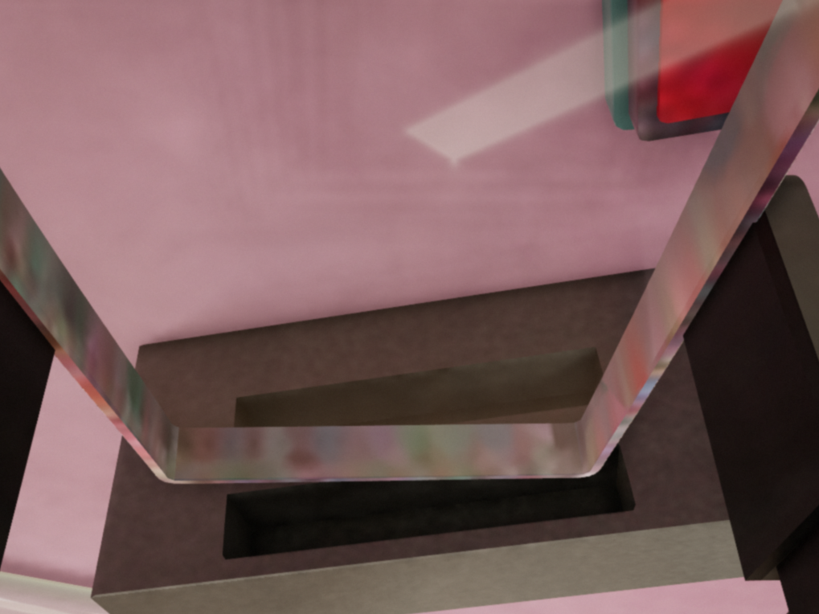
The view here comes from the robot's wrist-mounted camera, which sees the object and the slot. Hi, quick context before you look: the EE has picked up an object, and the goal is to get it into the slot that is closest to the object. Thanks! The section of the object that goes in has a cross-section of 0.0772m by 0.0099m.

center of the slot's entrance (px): (421, 501)
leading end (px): (379, 455)
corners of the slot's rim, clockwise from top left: (227, 494), (620, 443), (636, 510), (220, 560)
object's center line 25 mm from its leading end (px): (381, 395)
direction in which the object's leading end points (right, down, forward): [-0.04, 0.44, 0.90]
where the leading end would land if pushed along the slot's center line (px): (401, 517)
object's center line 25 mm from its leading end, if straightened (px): (348, 370)
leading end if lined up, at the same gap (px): (401, 438)
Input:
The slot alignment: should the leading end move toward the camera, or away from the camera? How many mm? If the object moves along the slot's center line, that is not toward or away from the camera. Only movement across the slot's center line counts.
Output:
2 mm away
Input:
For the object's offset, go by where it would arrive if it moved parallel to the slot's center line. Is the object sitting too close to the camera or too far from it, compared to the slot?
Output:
Too close
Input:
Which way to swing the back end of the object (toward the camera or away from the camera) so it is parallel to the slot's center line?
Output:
away
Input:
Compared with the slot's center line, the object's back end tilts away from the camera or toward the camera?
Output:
toward
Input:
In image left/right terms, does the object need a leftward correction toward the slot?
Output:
No
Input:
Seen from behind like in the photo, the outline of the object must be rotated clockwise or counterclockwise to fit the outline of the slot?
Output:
counterclockwise
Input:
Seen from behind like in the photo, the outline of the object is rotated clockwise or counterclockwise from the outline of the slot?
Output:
clockwise
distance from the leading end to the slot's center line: 5 mm
